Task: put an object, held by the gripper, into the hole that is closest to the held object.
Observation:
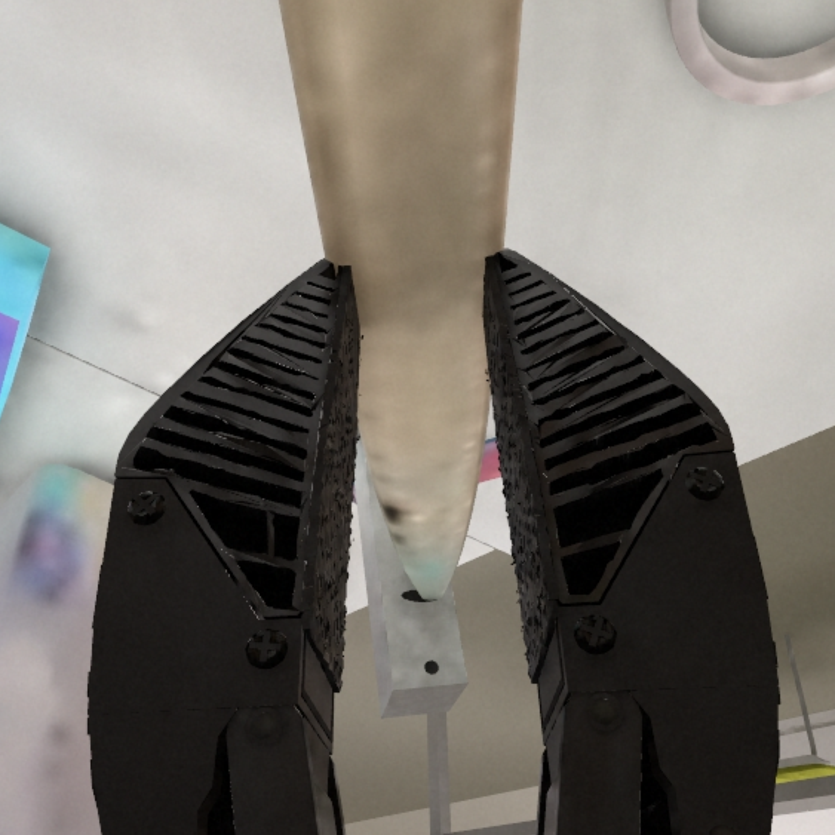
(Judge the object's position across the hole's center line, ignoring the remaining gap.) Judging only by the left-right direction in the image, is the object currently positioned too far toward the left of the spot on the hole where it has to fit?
No
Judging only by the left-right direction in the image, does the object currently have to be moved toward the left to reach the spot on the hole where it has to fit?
Yes
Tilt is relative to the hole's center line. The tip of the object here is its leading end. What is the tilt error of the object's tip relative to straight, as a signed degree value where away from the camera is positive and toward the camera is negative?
+3.6°
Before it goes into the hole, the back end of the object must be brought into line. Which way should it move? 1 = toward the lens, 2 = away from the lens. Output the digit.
2
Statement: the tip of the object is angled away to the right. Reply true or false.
true
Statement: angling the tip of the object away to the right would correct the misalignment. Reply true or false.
false
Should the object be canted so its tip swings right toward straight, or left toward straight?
Left
